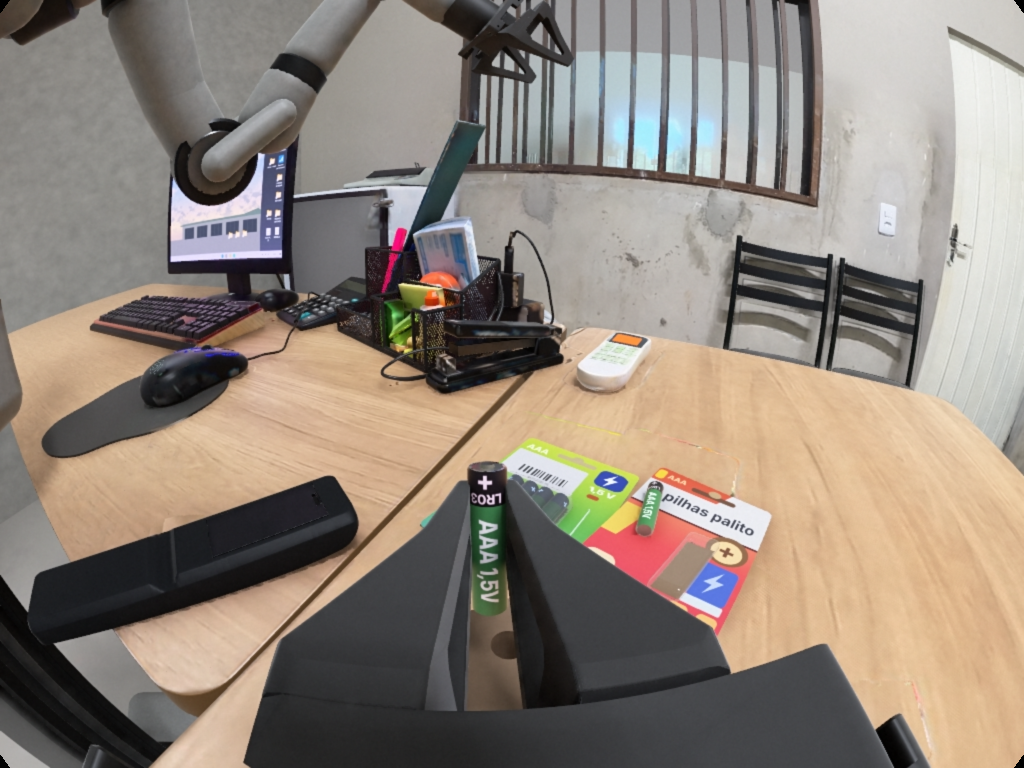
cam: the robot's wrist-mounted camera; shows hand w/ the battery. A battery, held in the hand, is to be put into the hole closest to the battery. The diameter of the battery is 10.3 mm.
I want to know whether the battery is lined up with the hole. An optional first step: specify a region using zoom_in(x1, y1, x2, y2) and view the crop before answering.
zoom_in(330, 430, 600, 700)
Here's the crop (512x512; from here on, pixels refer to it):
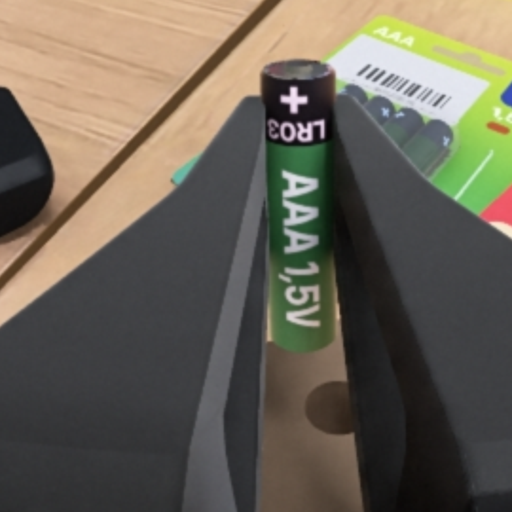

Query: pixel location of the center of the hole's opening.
(338, 407)

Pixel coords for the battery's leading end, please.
(303, 335)

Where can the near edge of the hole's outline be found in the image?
(337, 435)

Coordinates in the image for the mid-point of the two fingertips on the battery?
(298, 128)

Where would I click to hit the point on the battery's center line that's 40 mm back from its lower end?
(298, 92)

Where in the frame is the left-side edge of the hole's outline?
(304, 406)

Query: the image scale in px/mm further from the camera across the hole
4.6

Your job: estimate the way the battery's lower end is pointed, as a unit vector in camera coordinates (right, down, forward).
[0.00, 0.99, 0.11]

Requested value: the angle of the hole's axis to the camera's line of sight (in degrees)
32 degrees

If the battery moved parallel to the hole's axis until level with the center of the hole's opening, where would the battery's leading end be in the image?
(302, 417)

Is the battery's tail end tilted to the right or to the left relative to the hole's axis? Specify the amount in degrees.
left, 2 degrees

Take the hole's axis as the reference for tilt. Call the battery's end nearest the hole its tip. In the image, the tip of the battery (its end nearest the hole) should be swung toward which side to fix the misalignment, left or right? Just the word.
left

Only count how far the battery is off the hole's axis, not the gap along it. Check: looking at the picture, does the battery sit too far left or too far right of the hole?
Too far left

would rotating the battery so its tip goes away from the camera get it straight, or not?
yes

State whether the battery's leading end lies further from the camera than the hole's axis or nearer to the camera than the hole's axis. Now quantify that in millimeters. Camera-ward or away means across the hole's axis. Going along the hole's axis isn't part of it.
nearer, 2.5 mm

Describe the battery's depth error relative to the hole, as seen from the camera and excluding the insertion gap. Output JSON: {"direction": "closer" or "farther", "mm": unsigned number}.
{"direction": "closer", "mm": 2.5}
